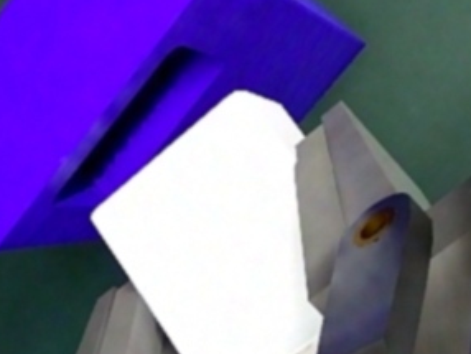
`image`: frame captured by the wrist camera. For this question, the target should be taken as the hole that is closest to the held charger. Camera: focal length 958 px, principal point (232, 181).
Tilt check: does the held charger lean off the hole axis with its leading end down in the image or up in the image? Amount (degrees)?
up, 10°

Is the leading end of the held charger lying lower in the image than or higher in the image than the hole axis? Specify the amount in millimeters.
higher, 2.3 mm

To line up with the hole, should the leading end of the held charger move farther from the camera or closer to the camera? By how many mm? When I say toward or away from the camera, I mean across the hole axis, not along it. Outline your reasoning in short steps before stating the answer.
Leading end at (186, 158), hole at (141, 131)
Gap along the axis ≈ 9.2 mm
Pushed straight in, it lands at (153, 126)
Its miss has a component of 4.9 px farther from the camera
Scale that way ≈ 1.9 px/mm
Offset = 4.9 / 1.9 = 2.6 mm
=> closer, 2.6 mm
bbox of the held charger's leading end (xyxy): [83, 85, 282, 218]
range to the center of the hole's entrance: 18.1 cm
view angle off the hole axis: 69°
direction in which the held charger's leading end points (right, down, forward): [-0.56, -0.79, 0.25]
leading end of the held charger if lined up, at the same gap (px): (174, 163)
